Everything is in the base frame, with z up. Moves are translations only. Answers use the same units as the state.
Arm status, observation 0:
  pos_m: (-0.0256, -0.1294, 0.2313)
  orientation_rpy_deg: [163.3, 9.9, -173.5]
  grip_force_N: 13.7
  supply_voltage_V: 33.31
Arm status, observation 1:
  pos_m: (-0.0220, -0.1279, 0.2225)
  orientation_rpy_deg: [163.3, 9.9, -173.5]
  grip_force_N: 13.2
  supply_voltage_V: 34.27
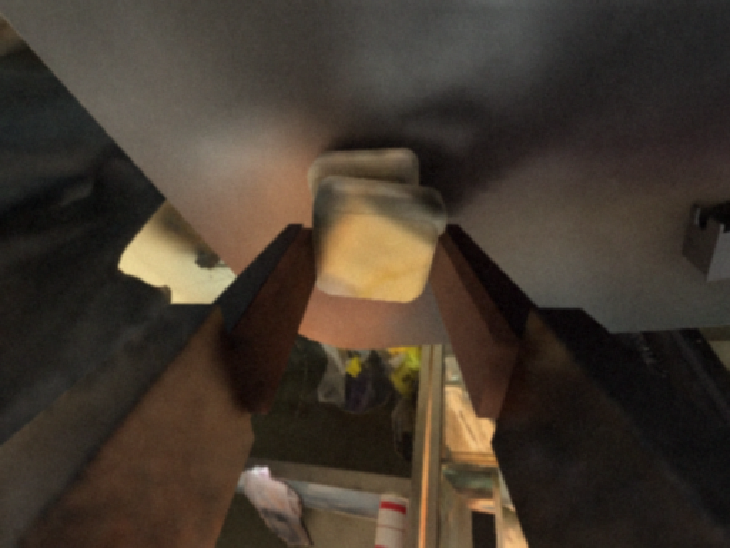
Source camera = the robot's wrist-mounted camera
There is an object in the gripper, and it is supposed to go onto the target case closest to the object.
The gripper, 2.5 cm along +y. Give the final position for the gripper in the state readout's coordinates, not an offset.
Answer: (-0.0220, -0.1029, 0.2225)

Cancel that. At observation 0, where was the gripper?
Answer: (-0.0256, -0.1294, 0.2313)

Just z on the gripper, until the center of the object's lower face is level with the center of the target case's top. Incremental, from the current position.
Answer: (0.0000, 0.0000, -0.0074)

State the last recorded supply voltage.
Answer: 34.27 V
